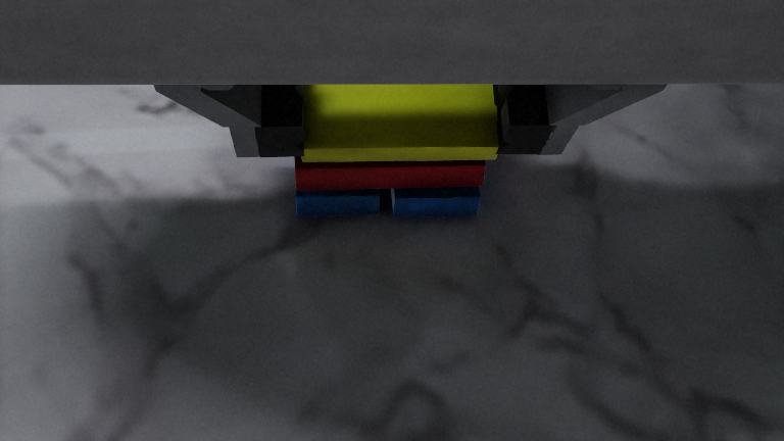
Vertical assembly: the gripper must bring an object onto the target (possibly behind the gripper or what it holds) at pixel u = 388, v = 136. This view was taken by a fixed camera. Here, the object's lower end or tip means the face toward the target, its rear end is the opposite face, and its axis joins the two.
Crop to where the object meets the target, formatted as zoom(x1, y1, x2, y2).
zoom(140, 0, 510, 370)
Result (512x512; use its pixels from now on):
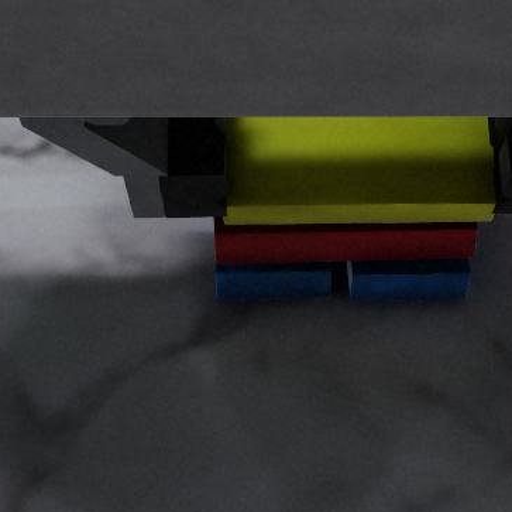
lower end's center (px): [356, 169]
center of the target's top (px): [343, 189]
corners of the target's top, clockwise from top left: [211, 150], [463, 147], [481, 229], [212, 235]
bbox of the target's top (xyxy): [211, 147, 481, 235]
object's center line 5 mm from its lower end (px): [358, 155]
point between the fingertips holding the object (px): [356, 178]
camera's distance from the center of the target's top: 19.6 cm
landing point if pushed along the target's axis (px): [354, 191]

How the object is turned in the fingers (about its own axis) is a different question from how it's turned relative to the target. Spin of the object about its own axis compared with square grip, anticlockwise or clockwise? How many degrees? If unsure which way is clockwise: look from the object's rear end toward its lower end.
0°

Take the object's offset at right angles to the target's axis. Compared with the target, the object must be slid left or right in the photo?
Left

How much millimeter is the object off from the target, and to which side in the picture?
1.8 mm to the right

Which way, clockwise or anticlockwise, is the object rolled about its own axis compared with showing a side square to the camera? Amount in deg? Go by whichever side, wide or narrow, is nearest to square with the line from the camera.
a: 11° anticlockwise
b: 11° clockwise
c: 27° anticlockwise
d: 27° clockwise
a

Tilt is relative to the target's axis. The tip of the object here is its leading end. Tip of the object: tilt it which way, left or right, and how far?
2° to the right

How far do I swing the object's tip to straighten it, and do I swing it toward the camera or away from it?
19°, toward the camera

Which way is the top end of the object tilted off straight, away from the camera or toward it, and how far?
Toward the camera, 19 degrees
